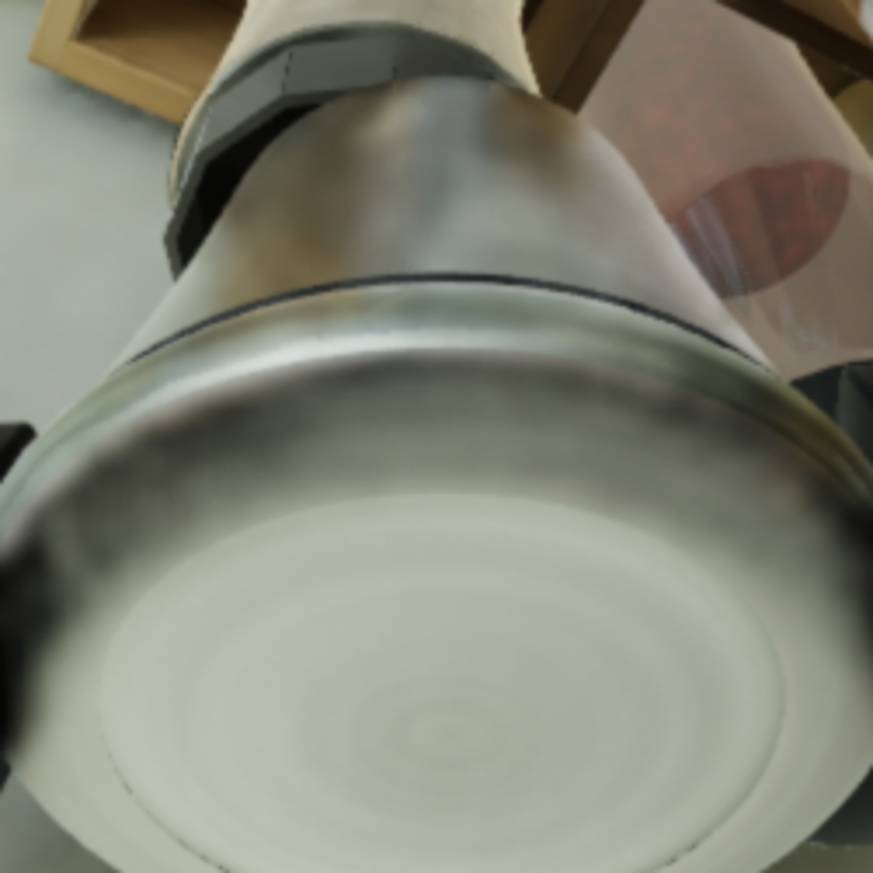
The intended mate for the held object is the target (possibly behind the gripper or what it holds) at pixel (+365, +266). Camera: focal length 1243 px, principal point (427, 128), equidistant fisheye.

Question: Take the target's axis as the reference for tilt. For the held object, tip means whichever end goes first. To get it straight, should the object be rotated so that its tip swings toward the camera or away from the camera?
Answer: Toward the camera

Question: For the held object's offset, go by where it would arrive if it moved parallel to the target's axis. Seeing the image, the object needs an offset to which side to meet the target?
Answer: The left

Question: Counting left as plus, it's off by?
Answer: -8 mm

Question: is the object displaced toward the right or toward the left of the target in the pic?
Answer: toward the right
